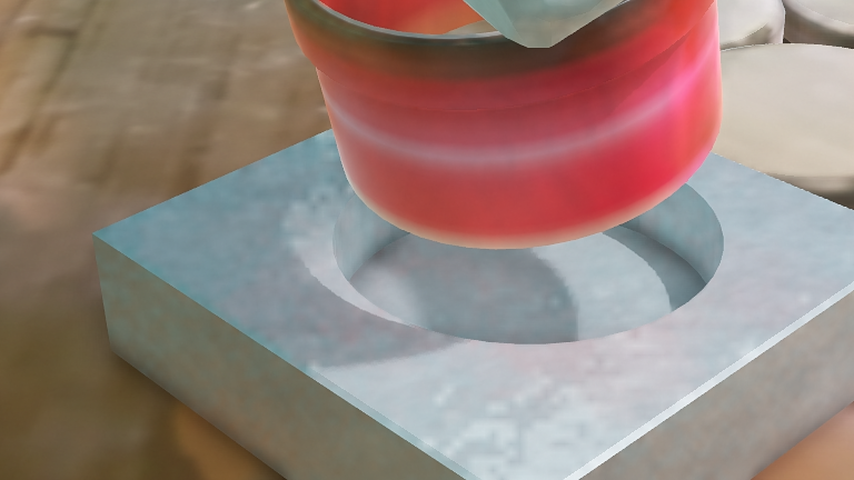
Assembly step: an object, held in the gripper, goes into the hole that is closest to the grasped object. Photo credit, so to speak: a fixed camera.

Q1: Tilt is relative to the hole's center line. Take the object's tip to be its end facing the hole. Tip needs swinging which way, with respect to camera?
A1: Toward the camera.

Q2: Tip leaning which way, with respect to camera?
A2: Away from the camera.

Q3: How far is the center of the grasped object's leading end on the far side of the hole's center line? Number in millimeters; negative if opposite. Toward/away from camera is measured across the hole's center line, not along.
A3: -1.0

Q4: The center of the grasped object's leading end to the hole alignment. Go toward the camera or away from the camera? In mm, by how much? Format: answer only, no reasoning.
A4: away, 1.0 mm

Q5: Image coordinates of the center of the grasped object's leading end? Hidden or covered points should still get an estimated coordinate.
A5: (528, 117)

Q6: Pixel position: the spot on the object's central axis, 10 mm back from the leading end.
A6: (520, 70)

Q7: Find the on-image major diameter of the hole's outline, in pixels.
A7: 390 px

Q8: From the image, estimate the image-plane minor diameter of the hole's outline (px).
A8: 203 px

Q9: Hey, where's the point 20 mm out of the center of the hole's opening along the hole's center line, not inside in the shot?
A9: (527, 132)

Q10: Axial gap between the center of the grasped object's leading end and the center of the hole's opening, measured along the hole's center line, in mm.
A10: 23.5 mm

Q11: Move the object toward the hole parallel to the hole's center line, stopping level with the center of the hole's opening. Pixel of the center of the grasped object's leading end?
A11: (527, 234)

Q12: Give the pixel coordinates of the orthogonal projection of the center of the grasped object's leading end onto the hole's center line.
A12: (527, 114)

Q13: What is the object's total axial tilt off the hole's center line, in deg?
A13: 13.7°
